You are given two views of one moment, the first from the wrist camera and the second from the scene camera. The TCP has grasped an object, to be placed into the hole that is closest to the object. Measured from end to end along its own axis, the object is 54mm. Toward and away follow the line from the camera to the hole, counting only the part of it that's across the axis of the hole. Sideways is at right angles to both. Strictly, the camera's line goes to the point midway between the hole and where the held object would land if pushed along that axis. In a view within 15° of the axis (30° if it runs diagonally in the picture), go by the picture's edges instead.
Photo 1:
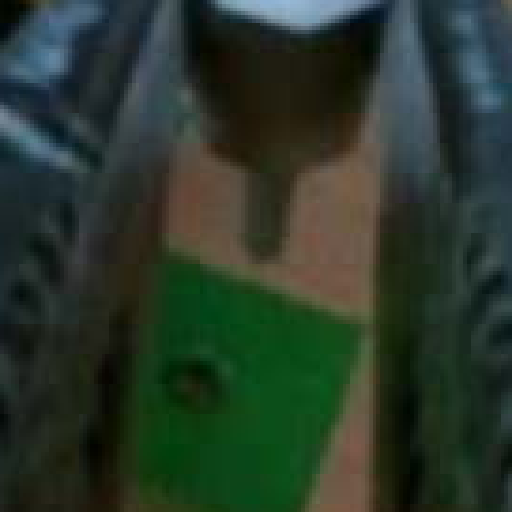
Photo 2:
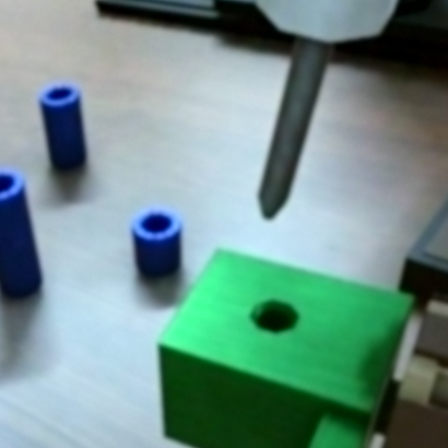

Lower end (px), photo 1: [262, 257]
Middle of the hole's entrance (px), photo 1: [197, 379]
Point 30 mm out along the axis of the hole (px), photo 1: [243, 297]
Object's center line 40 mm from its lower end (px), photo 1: [283, 47]
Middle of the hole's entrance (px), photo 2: [274, 316]
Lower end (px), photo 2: [267, 217]
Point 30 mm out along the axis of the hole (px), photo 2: [286, 174]
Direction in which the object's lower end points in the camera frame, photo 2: [0.02, 0.67, 0.74]
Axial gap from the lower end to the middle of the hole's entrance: 26.2 mm
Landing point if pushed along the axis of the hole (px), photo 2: [259, 339]
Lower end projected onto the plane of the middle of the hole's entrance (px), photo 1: [220, 334]
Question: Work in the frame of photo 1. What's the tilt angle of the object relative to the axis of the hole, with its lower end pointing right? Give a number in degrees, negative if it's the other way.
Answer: 8.4
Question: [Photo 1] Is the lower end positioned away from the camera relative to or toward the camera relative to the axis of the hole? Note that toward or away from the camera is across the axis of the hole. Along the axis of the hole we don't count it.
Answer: Away
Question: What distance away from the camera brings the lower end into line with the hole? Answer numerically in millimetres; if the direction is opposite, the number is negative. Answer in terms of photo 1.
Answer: -6.2
